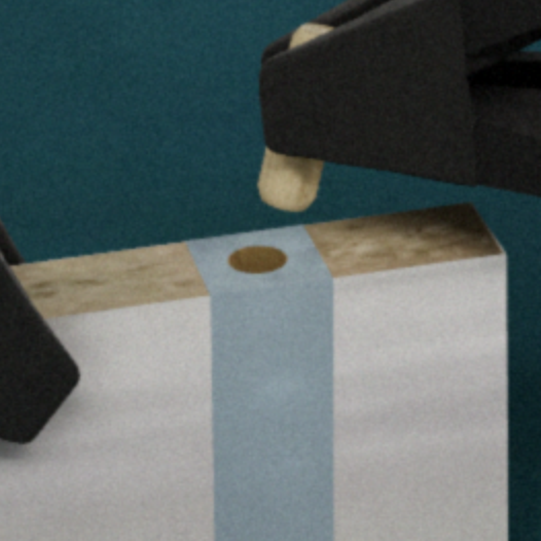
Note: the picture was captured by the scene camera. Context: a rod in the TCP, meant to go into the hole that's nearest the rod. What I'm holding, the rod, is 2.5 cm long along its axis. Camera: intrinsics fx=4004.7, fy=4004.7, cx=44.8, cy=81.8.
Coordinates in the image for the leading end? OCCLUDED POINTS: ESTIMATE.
(284, 202)
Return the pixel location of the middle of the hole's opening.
(257, 259)
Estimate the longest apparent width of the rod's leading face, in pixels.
59 px
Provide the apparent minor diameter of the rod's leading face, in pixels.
19 px
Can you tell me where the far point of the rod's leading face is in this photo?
(282, 192)
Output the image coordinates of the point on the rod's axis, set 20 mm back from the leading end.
(316, 65)
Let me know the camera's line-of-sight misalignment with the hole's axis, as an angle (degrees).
62°
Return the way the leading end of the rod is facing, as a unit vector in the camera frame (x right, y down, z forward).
[-0.20, 0.93, 0.30]
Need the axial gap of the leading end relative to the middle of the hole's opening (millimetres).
4.7 mm
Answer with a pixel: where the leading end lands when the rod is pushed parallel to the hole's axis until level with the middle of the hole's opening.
(285, 232)
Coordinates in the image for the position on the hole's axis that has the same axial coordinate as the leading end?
(255, 229)
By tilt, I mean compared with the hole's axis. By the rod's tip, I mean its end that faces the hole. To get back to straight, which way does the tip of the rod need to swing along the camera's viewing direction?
Away from the camera
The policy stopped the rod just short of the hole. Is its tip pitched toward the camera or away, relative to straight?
Its tip is pitched toward the camera.
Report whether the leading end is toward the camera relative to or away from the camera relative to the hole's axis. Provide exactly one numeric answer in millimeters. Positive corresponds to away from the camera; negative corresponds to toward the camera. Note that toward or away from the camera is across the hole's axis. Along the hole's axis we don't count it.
+7.5
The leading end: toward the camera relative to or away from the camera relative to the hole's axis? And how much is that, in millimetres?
Away, 7.5 mm
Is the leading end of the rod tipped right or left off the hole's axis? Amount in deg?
Left, 15°
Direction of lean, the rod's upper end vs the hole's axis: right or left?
Right
